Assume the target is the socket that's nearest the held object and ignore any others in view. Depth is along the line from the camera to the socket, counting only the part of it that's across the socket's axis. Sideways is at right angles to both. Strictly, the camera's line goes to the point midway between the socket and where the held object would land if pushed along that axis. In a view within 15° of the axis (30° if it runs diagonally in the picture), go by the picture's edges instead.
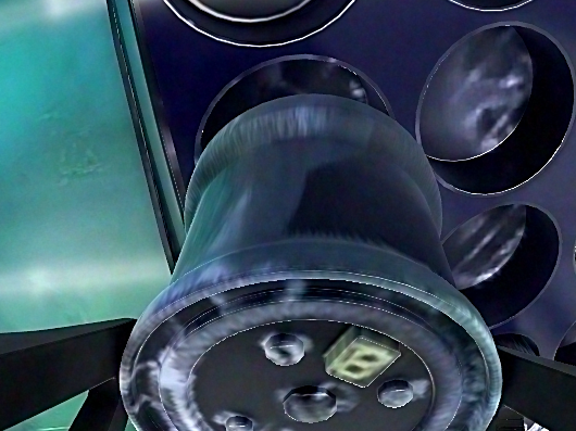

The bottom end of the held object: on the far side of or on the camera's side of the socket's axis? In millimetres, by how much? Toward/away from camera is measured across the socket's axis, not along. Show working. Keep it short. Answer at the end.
Leading end at (313, 208), socket at (298, 152)
Gap along the axis ≈ 49.9 mm
Pushed straight in, it lands at (286, 143)
Its miss has a component of 13.7 px towards the camera
Scale that way ≈ 2.48 px/mm
Offset = 13.7 / 2.48 = 5.5 mm
Final answer: Camera's side, 5.5 mm
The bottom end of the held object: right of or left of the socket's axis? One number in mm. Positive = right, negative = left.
-2.8
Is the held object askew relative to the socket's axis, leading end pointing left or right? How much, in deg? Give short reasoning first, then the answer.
Leading end at (313, 208)
50 mm back along its center line: (311, 334)
If it were straight, that would be at (358, 320)
The difference has a component of 48.8 px left
At about 4.71 px/mm, that's 48.8 / 4.71 = 10.4 mm
Its rear end leans asin(10.4 / 50) = 12° that way, so its leading end points right
Final answer: Right, 12°
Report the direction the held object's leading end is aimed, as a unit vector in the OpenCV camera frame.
[0.08, -0.52, 0.85]
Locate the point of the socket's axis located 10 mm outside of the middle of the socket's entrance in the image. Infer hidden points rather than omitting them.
(303, 163)
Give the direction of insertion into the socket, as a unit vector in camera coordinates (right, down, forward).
[-0.12, -0.46, 0.88]
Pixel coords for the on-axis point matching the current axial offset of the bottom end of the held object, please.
(328, 219)
